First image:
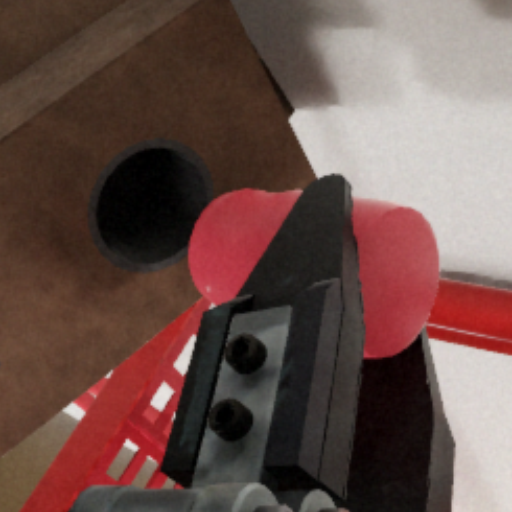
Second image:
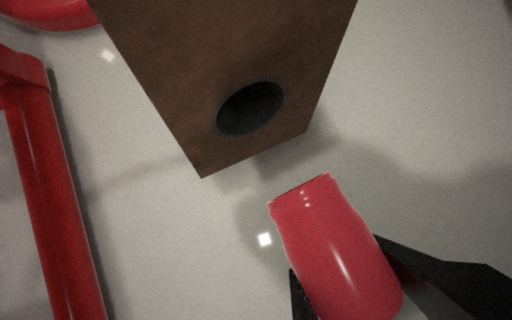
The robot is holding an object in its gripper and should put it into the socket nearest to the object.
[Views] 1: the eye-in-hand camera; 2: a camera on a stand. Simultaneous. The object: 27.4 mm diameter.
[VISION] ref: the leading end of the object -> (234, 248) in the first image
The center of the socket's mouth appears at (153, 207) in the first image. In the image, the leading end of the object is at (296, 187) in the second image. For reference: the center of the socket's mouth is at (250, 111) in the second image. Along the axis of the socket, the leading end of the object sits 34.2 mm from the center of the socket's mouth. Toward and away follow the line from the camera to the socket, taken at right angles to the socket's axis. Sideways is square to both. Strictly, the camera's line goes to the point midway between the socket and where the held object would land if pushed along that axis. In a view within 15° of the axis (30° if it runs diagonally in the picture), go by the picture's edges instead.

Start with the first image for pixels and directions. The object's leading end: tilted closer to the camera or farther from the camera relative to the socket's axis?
closer
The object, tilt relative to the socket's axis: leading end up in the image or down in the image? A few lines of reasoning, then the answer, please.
Leading end at (234, 248)
30 mm back along its center line: (348, 273)
If it were straight, that would be at (326, 304)
The difference has a component of 38.0 px up in the image
At about 5.7 px/mm, that's 38.0 / 5.7 = 6.7 mm
Its back end leans asin(6.7 / 30) = 13° that way, so its leading end points down in the image
So: down
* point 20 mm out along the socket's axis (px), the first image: (194, 234)
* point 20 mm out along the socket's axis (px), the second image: (275, 152)
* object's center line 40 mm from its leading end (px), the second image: (358, 301)
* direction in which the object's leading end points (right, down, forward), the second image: [-0.46, -0.87, 0.15]
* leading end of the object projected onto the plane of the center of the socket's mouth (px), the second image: (252, 113)
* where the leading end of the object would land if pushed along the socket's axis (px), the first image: (157, 200)
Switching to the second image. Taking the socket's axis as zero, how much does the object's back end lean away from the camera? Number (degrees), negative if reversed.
+13
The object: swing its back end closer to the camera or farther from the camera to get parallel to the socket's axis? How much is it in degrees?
closer, 13°
